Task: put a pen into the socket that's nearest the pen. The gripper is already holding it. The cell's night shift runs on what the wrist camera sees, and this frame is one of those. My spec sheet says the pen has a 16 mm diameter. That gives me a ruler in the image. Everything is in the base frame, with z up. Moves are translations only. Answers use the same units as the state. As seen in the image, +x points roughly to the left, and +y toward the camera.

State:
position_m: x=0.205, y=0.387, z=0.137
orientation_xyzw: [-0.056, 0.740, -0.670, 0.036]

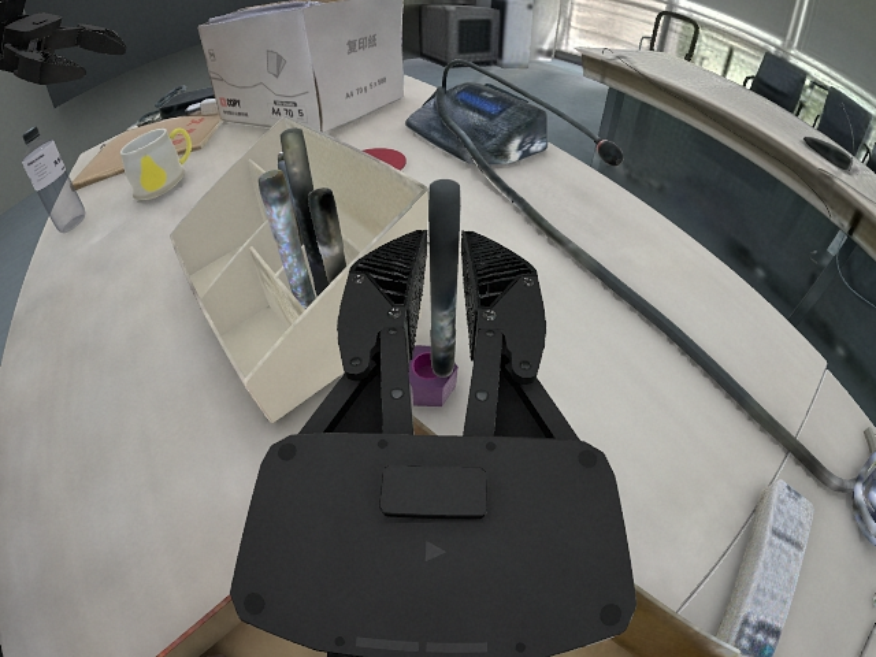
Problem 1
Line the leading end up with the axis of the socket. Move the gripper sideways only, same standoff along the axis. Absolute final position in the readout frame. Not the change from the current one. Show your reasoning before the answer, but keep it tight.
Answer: Now at x=0.205, y=0.387, z=0.137
Move by x=0.010, y=-0.003, z=0.000
x: 0.205 + 0.010 = 0.215
y: 0.387 - 0.003 = 0.384
z: 0.137 + 0.000 = 0.137
=> x=0.215, y=0.384, z=0.137
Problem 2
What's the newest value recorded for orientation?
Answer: [-0.056, 0.740, -0.670, 0.036]
